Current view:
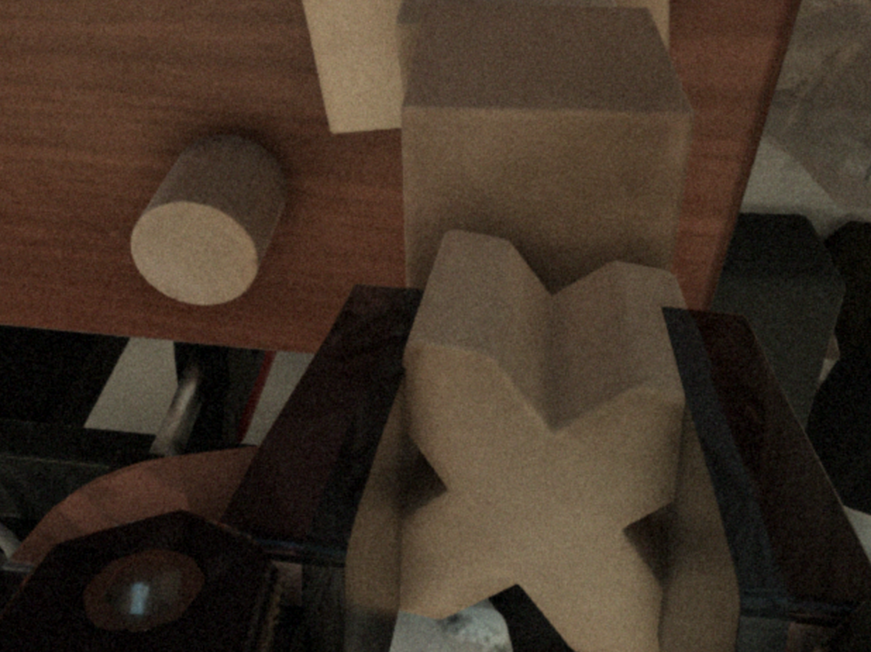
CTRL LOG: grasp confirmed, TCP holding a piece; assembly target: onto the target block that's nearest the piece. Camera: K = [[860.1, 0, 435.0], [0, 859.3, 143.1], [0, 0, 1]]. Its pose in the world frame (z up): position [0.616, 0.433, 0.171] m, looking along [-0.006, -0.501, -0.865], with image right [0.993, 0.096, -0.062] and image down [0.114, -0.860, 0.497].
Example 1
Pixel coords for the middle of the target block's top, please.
(539, 230)
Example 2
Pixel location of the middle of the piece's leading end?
(538, 354)
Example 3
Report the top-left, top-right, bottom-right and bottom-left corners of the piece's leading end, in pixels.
(445, 225), (678, 271), (627, 477), (410, 430)
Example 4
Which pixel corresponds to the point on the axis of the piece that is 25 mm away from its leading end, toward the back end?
(534, 510)
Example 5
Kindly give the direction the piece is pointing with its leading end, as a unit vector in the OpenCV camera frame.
[0.13, -0.24, 0.96]
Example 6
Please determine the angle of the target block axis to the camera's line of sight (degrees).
35.6°
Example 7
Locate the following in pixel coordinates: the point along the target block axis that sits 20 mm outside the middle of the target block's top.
(549, 366)
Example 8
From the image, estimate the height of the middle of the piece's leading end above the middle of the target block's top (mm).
8.1 mm
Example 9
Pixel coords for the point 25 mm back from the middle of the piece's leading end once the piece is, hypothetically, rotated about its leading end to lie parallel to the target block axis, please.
(551, 580)
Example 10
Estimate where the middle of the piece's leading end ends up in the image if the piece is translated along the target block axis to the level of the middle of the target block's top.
(535, 303)
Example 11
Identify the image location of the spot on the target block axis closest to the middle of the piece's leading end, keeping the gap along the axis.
(543, 278)
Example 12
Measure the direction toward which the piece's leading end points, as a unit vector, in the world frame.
[0.09, -0.27, -0.96]
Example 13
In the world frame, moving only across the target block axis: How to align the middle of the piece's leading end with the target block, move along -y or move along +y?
+y
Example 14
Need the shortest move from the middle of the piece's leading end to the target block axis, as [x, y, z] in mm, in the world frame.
[-1.1, 10.0, 0.0]
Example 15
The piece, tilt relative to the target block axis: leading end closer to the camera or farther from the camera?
farther
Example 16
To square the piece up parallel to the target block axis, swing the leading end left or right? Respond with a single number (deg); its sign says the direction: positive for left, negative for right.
2.2
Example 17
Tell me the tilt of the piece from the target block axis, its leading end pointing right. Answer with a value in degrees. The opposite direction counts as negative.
2.2
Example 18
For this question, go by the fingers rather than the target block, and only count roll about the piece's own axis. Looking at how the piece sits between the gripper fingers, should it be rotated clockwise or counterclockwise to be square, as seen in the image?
Counterclockwise
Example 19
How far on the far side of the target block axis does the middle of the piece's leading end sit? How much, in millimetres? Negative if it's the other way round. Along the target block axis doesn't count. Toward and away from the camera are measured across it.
10.0
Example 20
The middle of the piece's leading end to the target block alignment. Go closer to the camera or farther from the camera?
closer
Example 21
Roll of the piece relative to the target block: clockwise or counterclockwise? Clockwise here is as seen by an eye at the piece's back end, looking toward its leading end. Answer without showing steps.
clockwise
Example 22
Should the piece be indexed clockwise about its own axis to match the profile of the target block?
no
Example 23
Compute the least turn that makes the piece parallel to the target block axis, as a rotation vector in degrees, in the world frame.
[16, 6, 0]
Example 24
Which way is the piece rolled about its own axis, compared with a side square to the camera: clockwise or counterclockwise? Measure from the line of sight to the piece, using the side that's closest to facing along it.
clockwise
